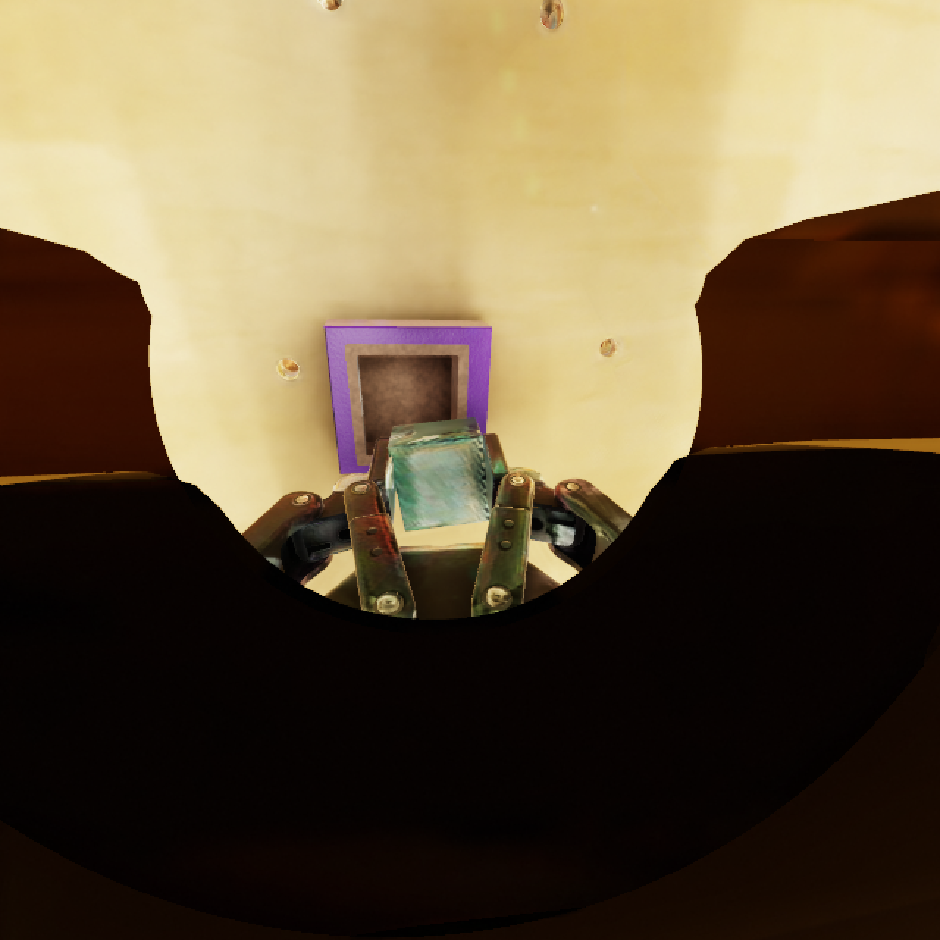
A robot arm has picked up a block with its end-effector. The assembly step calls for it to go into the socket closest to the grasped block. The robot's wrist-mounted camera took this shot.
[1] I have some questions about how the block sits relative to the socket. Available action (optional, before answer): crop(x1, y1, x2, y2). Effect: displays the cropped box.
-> crop(280, 290, 570, 580)
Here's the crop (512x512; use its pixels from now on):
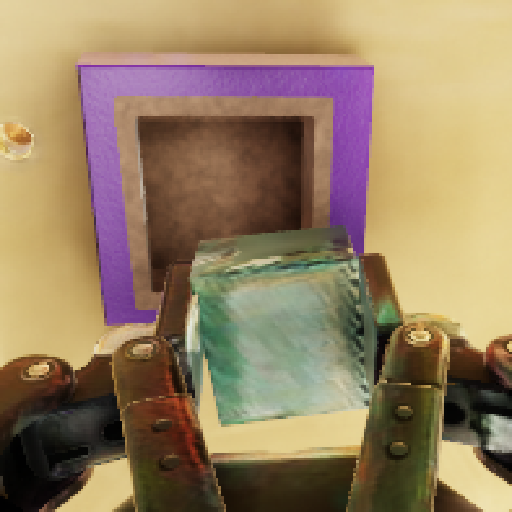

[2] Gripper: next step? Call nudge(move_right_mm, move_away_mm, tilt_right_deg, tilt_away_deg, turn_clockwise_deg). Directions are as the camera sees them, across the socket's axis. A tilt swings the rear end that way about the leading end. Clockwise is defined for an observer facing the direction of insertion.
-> nudge(-5.6, -27.2, 7, 4, 8)

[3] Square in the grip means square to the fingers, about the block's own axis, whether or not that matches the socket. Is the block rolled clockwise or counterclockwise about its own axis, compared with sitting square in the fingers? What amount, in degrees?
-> 6 degrees counterclockwise

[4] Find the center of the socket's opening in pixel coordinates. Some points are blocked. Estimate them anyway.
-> [229, 207]

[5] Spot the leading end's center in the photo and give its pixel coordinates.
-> [282, 301]

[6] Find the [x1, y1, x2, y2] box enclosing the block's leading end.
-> [198, 222, 359, 375]

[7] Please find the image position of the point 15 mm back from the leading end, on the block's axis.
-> [283, 325]

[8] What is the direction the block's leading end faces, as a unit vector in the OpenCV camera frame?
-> [-0.08, -0.42, 0.90]

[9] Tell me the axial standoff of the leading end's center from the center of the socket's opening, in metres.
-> 0.0066

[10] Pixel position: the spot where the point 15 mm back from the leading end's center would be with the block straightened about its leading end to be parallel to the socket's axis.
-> [291, 327]

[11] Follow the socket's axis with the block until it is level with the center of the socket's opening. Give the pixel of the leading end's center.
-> [278, 291]
